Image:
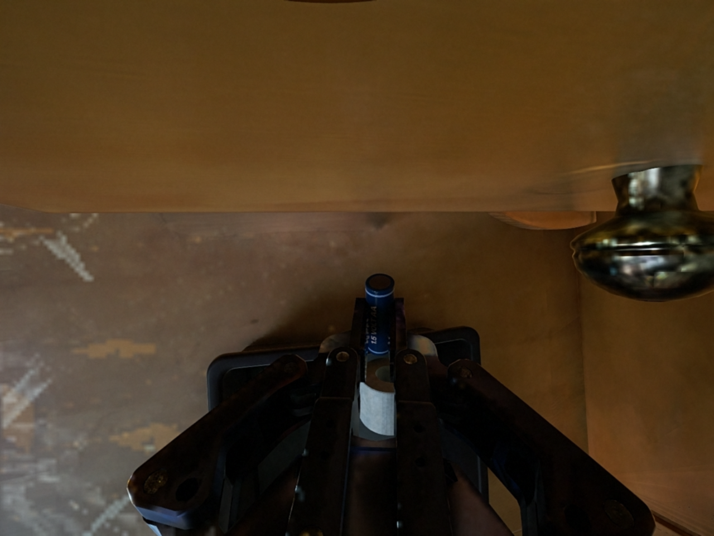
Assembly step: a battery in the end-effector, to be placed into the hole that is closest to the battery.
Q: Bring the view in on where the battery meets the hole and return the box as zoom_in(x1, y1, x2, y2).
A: zoom_in(260, 300, 440, 480)
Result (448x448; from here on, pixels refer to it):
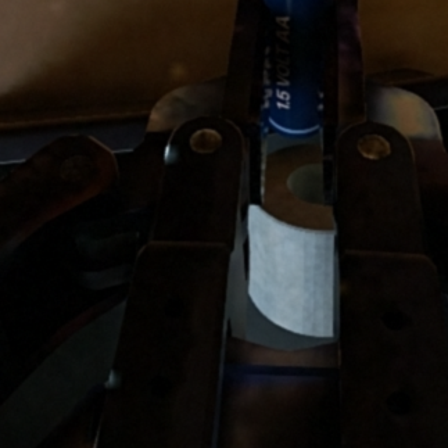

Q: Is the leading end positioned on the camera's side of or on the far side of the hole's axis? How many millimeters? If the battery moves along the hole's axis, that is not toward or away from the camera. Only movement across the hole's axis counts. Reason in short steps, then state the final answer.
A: Leading end at [296, 117], hole at [319, 183]
Gap along the axis ≈ 17.2 mm
Pushed straight in, it lands at [295, 182]
Its miss has a component of 0.0 px away from the camera
Scale that way ≈ 2.54 px/mm
Offset = 0.0 / 2.54 = 0.0 mm
So: 0.0 mm

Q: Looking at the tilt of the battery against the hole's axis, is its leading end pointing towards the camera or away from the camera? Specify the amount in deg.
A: Away, 20°
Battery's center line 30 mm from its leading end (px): [296, 21]
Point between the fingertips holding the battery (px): [297, 30]
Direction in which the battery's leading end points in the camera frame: [0.05, 0.81, 0.58]
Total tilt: 20°
